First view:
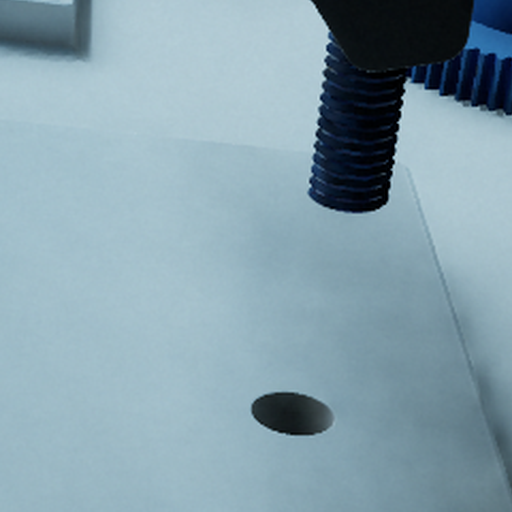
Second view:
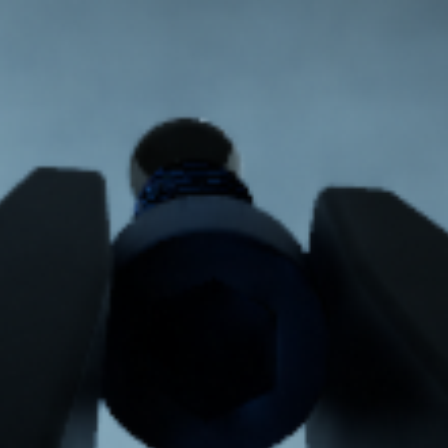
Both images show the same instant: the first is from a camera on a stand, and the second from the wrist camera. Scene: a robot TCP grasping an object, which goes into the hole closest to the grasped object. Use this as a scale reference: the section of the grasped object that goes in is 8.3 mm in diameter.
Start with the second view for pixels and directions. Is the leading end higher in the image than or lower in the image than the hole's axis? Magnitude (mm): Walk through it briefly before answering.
Leading end at (194, 217), hole at (186, 173)
Gap along the axis ≈ 26.1 mm
Pushed straight in, it lands at (184, 142)
Its miss has a component of 31.0 px up in the image
Scale that way ≈ 12.14 px/mm
Offset = 31.0 / 12.14 = 2.6 mm
So: Higher, 2.6 mm
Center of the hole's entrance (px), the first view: (293, 412)
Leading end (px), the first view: (348, 196)
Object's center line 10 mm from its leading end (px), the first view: (360, 105)
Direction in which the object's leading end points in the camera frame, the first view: [-0.18, 0.83, 0.53]
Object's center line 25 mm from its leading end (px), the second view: (208, 330)
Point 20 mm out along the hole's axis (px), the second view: (193, 233)
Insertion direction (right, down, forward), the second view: [0.04, -0.07, 1.00]
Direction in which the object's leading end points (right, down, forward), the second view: [0.04, -0.08, 1.00]
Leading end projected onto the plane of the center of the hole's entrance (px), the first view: (315, 412)
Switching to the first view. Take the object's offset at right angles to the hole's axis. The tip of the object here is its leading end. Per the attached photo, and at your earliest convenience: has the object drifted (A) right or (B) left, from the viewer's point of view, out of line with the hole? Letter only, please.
A
